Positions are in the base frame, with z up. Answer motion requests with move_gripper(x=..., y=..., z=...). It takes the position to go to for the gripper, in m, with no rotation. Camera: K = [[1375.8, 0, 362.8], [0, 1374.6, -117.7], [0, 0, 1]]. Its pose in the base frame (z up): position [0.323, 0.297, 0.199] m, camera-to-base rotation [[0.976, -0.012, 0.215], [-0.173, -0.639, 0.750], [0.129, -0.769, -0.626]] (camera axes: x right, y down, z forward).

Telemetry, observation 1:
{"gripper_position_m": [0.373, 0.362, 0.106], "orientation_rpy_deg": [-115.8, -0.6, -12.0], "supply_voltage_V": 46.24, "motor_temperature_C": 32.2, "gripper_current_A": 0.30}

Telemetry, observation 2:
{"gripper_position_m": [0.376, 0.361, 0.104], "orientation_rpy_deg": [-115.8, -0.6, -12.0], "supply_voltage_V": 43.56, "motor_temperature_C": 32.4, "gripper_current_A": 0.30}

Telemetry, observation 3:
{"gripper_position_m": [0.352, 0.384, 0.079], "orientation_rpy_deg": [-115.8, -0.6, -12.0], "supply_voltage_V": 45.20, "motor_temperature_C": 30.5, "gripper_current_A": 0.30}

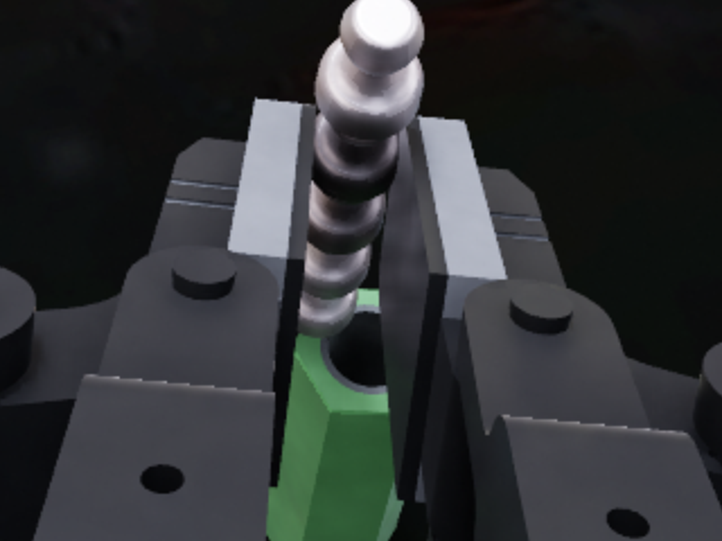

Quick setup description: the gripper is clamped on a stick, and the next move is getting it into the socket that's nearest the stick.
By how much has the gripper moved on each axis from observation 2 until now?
[-0.024, 0.023, -0.025]
